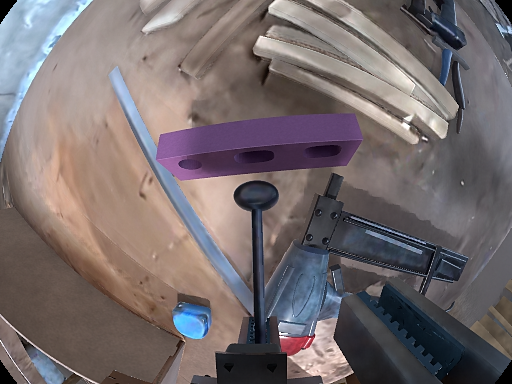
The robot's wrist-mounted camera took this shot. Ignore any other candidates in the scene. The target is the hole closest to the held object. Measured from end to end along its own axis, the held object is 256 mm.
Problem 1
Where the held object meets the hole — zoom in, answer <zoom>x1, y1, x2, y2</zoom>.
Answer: <zoom>120, 80, 420, 380</zoom>
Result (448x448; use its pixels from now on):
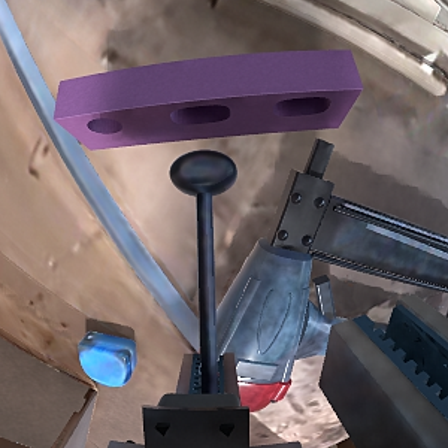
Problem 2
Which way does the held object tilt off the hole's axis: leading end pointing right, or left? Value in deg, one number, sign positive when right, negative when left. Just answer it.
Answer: 1
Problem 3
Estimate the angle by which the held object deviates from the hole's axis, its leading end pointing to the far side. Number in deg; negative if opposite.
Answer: 4
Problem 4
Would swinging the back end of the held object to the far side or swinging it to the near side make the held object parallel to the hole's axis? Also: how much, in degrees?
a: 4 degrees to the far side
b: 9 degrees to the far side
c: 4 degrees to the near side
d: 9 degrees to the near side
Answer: a
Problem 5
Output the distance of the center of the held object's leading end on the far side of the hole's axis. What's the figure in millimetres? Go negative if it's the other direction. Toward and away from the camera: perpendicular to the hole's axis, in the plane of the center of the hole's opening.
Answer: -13
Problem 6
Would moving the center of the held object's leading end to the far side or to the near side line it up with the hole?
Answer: Far side
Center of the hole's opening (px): [200, 115]
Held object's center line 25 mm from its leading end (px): [203, 193]
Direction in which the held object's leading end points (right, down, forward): [-0.02, -0.93, 0.37]
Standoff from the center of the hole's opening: 32 mm
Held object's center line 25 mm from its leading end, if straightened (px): [204, 194]
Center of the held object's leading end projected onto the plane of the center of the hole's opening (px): [200, 106]
